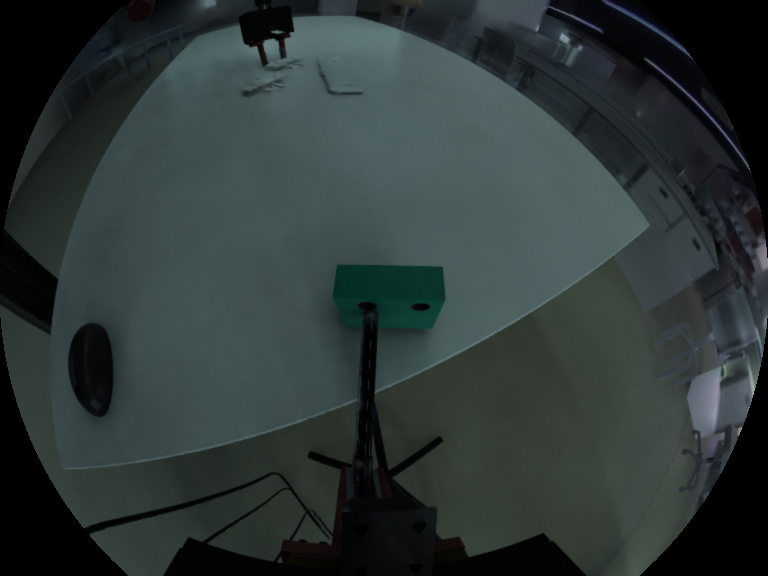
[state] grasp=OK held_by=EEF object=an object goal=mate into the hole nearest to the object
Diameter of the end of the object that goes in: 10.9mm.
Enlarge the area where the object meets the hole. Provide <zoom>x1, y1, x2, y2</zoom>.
<zoom>300, 260, 400, 360</zoom>
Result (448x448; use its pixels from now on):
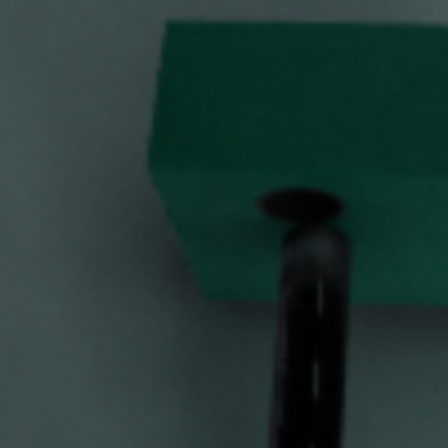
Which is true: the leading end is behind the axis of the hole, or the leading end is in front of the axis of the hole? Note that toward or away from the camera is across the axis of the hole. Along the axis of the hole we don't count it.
behind
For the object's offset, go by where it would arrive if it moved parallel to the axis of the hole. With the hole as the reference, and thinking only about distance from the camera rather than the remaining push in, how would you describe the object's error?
Further from the camera than the target
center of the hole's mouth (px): (301, 206)
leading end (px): (317, 233)
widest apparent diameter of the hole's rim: 79 px
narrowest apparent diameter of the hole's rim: 32 px
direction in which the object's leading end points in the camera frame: [0.04, -0.89, 0.45]
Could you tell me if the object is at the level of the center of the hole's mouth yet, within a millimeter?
yes
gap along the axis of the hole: 0.0008 m
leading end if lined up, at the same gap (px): (301, 210)
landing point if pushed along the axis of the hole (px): (318, 229)
